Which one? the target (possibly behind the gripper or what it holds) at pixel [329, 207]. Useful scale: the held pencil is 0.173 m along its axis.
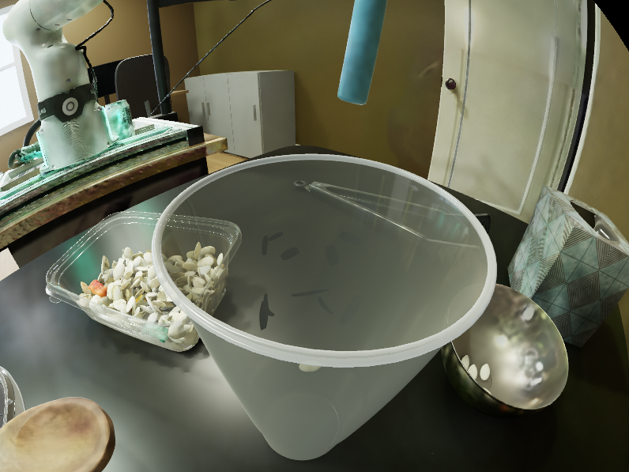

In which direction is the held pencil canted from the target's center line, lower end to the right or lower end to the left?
Left

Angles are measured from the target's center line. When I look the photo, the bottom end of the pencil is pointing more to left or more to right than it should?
left

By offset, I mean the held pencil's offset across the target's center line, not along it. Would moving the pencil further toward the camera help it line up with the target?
No

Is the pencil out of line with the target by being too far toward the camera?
Yes

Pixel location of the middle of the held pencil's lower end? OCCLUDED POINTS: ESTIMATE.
(351, 102)

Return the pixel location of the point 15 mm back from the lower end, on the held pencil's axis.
(363, 40)

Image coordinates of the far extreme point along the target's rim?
(335, 156)

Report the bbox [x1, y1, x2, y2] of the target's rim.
[160, 155, 490, 348]

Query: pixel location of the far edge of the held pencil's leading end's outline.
(350, 100)

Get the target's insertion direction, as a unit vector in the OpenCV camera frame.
[0.05, 0.77, 0.64]

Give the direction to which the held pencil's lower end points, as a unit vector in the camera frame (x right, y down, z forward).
[-0.12, 0.75, 0.65]

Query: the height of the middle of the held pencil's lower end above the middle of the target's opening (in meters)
0.0299

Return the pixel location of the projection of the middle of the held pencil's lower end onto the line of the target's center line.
(334, 99)

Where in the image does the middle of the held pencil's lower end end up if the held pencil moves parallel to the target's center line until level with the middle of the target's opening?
(342, 215)

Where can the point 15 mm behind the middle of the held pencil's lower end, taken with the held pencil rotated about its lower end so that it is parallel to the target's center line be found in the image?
(352, 38)
